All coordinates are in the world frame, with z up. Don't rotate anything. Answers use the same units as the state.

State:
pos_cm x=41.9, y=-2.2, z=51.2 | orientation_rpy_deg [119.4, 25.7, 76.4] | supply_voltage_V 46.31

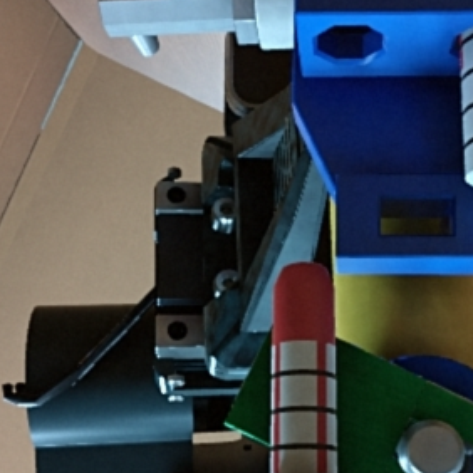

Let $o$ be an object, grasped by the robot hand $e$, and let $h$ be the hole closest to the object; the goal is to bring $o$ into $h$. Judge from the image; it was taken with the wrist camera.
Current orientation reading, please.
[119.4, 25.7, 76.4]
